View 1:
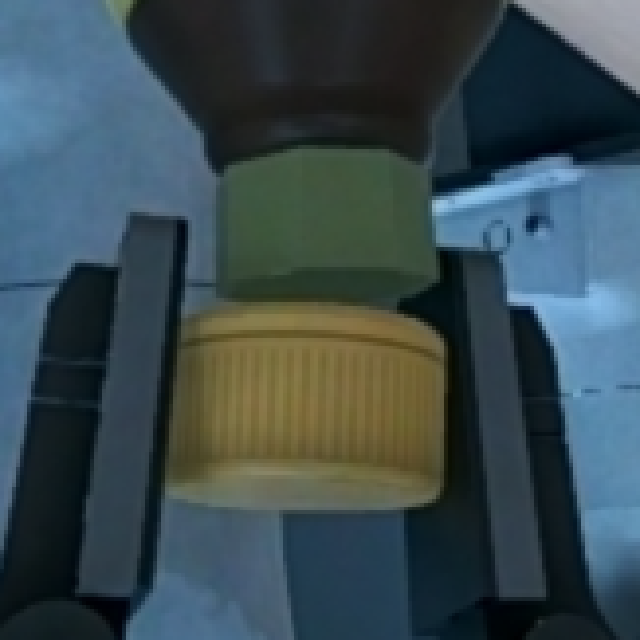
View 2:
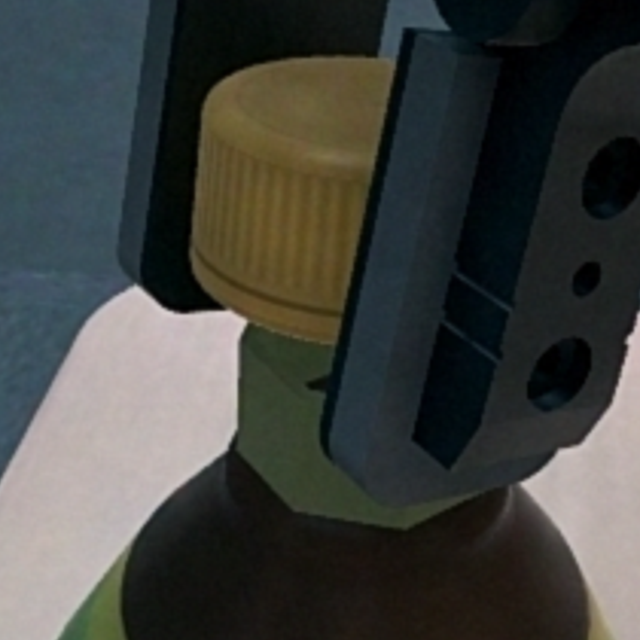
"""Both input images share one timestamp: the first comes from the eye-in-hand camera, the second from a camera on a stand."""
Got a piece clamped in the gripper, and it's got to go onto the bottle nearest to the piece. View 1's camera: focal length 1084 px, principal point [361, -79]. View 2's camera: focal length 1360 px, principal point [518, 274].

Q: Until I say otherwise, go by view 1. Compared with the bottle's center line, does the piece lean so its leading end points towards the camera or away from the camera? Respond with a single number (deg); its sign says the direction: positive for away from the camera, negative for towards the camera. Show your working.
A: If it were straight, the piece would be seen about 82° from end-on
It's seen about 77° from end-on
Its rear end leans 82 - 77 = 5° towards the camera, so its leading end points away from the camera
Answer: 5
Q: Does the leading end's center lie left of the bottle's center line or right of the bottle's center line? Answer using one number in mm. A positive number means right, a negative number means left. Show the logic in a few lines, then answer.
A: Leading end at [305, 336], bottle at [325, 289]
Gap along the axis ≈ 5.1 mm
Pushed straight on, it lands at [304, 290]
Its miss has a component of 21.7 px left
Scale that way ≈ 8.56 px/mm
Offset = 21.7 / 8.56 = 2.5 mm
Answer: -2.5
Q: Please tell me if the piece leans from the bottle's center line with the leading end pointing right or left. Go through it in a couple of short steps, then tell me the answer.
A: Leading end at [305, 336]
10 mm back along its center line: [301, 431]
If it were straight, that would be at [308, 432]
The difference has a component of 7.3 px left
At about 9.13 px/mm, that's 7.3 / 9.13 = 0.8 mm
Its rear end leans asin(0.8 / 10) = 5° that way, so its leading end points right
Answer: Right
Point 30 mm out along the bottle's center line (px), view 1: [337, 589]
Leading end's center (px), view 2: [366, 271]
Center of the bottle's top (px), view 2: [381, 329]
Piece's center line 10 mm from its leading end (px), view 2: [374, 171]
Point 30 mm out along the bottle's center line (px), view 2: [407, 30]
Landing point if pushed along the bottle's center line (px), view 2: [362, 316]
